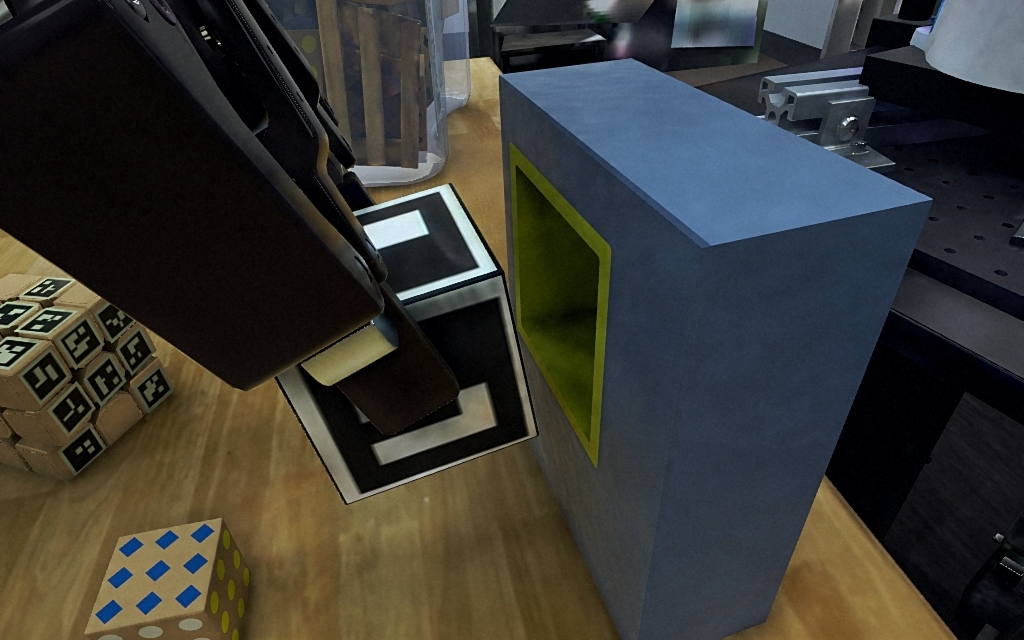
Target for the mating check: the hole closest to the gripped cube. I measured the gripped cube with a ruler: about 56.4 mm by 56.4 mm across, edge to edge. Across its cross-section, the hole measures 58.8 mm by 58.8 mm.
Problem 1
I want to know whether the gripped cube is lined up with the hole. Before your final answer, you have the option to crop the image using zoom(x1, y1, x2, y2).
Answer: zoom(300, 80, 780, 560)
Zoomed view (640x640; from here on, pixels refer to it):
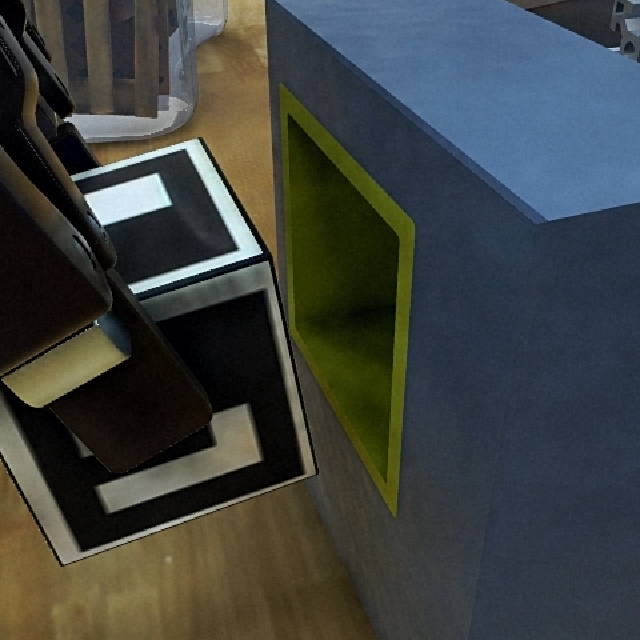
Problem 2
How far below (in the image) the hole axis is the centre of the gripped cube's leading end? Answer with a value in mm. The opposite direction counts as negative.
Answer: -1.8
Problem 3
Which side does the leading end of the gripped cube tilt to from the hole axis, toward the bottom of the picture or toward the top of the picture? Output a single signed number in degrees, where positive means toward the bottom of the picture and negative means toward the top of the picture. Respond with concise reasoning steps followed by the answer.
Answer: Leading end at (259, 299)
20 mm back along its center line: (171, 328)
If it were straight, that would be at (169, 319)
The difference has a component of 9.6 px toward the bottom of the picture
At about 4.68 px/mm, that's 9.6 / 4.68 = 2.1 mm
Its back end leans asin(2.1 / 20) = 6° that way, so its leading end points toward the top of the picture
Final answer: -6
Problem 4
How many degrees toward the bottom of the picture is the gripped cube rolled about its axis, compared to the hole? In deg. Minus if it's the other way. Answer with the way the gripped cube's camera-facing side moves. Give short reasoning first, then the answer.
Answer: Across its leading end, its midline runs from (232, 185) to (282, 394)
Matched to the hole, that would run from (233, 186) to (281, 392)
So it's rolled about 1° toward the top of the picture
Final answer: -1
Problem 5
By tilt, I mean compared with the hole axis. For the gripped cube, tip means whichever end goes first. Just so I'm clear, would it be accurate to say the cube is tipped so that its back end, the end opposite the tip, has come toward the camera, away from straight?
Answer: No
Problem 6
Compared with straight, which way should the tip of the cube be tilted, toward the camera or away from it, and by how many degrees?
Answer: Away from the camera, 5°
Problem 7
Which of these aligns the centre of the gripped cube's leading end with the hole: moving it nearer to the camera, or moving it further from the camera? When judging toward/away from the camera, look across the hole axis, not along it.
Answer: nearer
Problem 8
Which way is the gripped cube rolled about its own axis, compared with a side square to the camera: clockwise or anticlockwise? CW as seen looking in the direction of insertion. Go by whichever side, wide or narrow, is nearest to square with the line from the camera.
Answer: clockwise
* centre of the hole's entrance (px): (335, 292)
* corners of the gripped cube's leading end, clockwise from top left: (202, 134), (273, 253), (321, 475), (251, 329)
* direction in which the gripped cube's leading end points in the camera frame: [0.94, -0.31, 0.14]
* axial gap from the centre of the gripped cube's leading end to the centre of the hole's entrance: 14.7 mm
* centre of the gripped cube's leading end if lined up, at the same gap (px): (269, 306)
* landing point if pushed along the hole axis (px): (323, 286)
